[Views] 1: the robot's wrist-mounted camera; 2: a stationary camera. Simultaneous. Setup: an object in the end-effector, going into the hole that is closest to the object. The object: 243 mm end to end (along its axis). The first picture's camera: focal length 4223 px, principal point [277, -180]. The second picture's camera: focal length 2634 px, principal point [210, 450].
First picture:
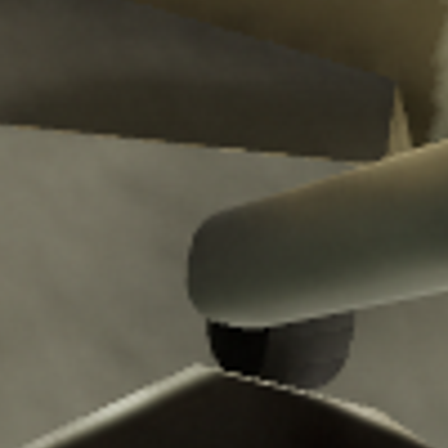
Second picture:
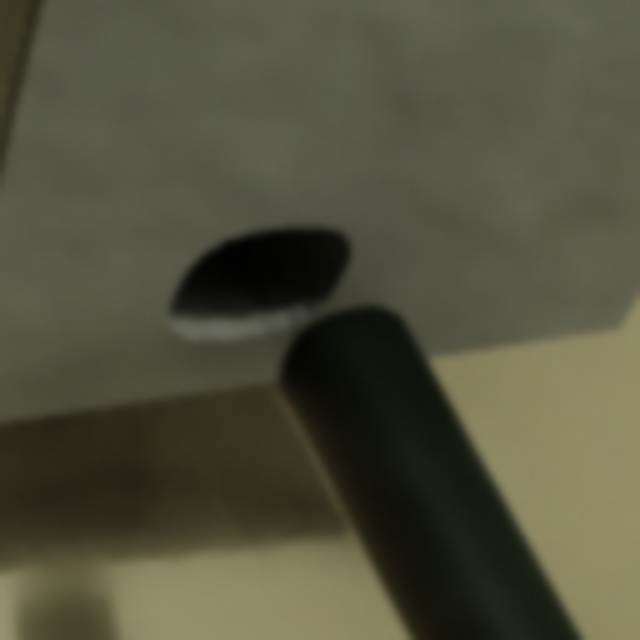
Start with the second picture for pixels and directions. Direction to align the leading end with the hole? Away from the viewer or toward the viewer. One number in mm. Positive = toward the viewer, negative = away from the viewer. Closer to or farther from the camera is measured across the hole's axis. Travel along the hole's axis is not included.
3.9
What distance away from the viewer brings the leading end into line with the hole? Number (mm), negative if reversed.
-3.9
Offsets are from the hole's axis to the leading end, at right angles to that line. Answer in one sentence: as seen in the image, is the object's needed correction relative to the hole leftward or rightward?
Its needed correction is leftward.
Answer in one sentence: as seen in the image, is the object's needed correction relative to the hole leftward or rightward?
Its needed correction is leftward.
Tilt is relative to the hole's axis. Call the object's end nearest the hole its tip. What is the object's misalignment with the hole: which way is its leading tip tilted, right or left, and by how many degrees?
Left, 6 degrees
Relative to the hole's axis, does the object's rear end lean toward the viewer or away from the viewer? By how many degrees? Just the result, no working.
away, 1 deg
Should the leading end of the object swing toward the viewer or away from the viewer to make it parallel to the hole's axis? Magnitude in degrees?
away, 1 deg
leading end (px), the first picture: [239, 270]
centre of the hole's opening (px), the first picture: [282, 313]
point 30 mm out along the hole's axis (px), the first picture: [443, 283]
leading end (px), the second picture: [331, 337]
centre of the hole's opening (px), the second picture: [259, 285]
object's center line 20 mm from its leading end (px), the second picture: [489, 627]
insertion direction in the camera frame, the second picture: [-0.31, -0.83, 0.47]
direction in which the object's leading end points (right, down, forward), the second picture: [-0.40, -0.80, 0.45]
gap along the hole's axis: 2.7 mm
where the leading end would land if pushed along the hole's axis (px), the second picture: [315, 300]
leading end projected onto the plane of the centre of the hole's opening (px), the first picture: [226, 273]
